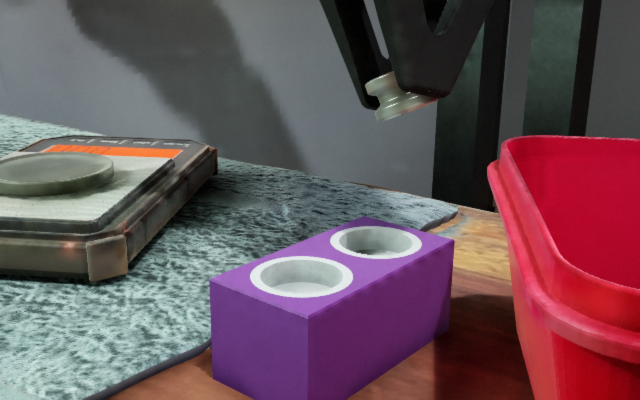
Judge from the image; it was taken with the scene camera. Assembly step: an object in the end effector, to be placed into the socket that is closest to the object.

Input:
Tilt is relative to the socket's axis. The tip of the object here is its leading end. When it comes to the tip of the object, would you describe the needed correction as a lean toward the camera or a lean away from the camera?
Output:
Away
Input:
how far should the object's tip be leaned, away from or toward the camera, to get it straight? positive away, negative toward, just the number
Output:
+13°
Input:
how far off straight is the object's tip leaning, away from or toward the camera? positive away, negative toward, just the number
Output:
-13°
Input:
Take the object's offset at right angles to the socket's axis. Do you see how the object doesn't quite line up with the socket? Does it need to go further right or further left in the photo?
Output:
It needs to go further left.
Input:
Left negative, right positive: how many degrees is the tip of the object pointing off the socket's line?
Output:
22°
